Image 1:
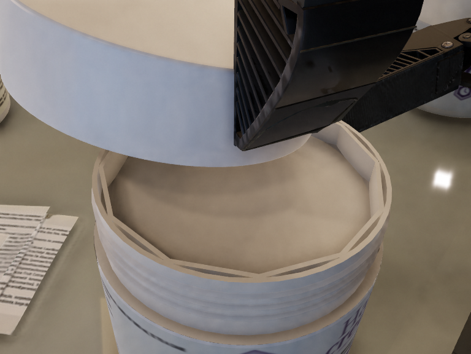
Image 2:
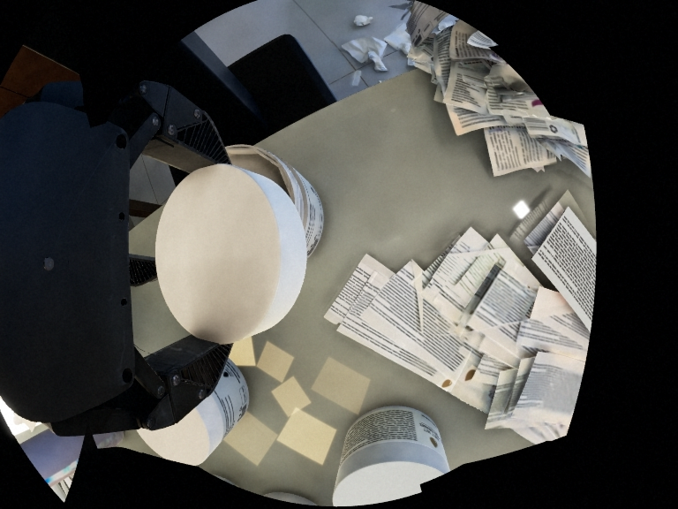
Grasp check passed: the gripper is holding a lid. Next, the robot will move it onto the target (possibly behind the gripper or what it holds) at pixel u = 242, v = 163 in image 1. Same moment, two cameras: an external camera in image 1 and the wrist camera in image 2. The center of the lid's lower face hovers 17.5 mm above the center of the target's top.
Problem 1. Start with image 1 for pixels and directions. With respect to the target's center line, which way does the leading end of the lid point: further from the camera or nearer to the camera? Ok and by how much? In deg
5.2° nearer
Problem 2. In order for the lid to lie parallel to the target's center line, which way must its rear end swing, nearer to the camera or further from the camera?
Nearer
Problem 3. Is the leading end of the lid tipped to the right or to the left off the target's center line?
Left
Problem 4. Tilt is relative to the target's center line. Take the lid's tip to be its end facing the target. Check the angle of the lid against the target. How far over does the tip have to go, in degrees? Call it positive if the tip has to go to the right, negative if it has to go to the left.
+11.8°
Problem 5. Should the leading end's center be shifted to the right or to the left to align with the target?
Right
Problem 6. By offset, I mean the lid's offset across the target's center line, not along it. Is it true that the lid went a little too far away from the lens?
Yes
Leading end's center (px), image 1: (169, 81)
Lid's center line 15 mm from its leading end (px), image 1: (176, 37)
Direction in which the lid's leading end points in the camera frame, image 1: [-0.24, 0.81, 0.54]
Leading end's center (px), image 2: (234, 253)
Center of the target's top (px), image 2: (230, 209)
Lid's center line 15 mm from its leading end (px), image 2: (218, 253)
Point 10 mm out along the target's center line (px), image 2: (223, 207)
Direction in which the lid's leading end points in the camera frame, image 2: [0.35, -0.01, 0.94]
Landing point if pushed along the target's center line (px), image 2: (246, 253)
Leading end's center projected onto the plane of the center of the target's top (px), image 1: (171, 125)
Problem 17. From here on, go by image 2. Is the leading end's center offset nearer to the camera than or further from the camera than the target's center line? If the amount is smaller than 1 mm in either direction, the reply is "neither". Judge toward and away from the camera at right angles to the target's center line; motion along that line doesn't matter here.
Nearer
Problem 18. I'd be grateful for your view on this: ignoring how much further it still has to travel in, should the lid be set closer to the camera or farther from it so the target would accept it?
farther
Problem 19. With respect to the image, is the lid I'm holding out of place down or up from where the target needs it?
down
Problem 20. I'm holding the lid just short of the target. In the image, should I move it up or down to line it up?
up
